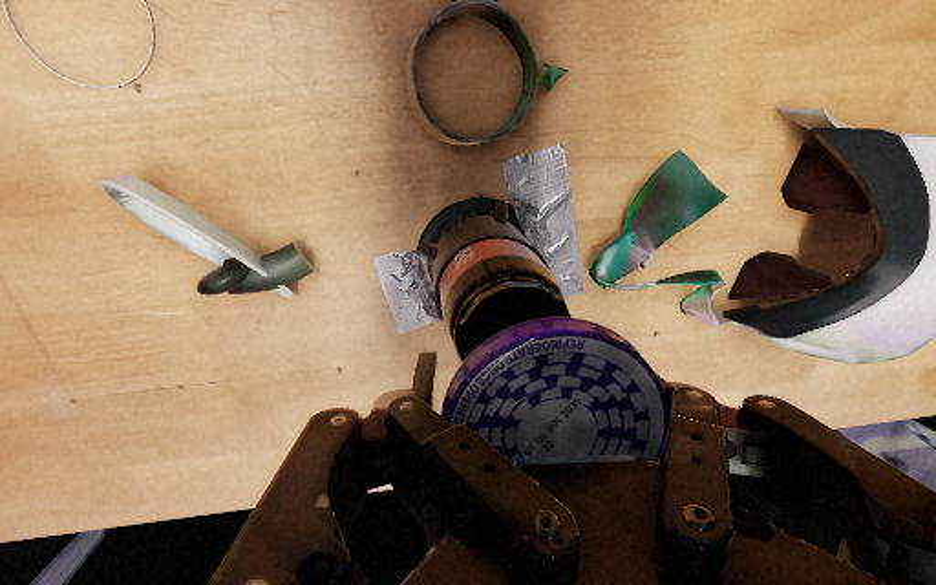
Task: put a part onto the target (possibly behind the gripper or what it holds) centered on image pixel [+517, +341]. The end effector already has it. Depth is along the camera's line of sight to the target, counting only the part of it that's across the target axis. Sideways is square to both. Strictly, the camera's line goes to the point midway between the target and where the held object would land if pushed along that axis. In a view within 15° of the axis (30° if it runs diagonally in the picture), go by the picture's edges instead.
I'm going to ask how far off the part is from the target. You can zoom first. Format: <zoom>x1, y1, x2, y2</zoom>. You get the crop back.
<zoom>310, 125, 770, 585</zoom>
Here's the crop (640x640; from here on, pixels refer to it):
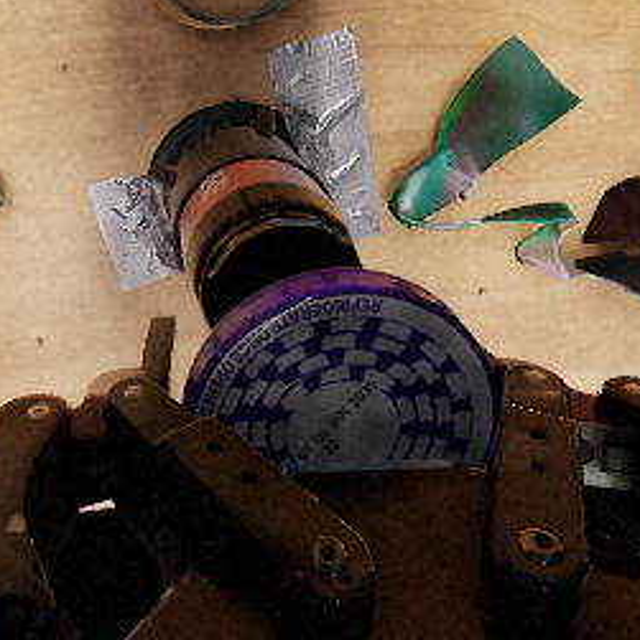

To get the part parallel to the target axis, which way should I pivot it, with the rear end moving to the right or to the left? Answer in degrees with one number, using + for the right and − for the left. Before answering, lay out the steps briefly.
Leading end at (332, 408)
10 mm back along its center line: (345, 437)
If it were straight, that would be at (347, 441)
The difference has a component of 0.0 px to the left
At about 4.91 px/mm, that's 0.0 / 4.91 = 0.0 mm
Its rear end leans asin(0.0 / 10) = 0° that way
Answer: 0

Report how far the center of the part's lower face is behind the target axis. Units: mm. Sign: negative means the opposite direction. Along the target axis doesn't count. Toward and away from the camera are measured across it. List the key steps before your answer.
Leading end at (332, 408), target at (288, 301)
Gap along the axis ≈ 74.3 mm
Pushed straight on, it lands at (269, 267)
Its miss has a component of 39.1 px toward the viewer
Scale that way ≈ 2.46 px/mm
Offset = 39.1 / 2.46 = 15.9 mm
Answer: -15.9

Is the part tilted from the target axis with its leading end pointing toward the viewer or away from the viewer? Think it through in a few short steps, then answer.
If it were straight, the part would be seen about 43° from end-on
It's seen about 37° from end-on
Its rear end leans 43 - 37 = 6° toward the viewer, so its leading end points away from the viewer
Answer: away

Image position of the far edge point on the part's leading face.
(382, 518)

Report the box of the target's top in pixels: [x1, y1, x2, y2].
[207, 224, 367, 368]

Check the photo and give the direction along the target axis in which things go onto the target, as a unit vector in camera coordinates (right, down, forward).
[-0.10, -0.37, 0.92]
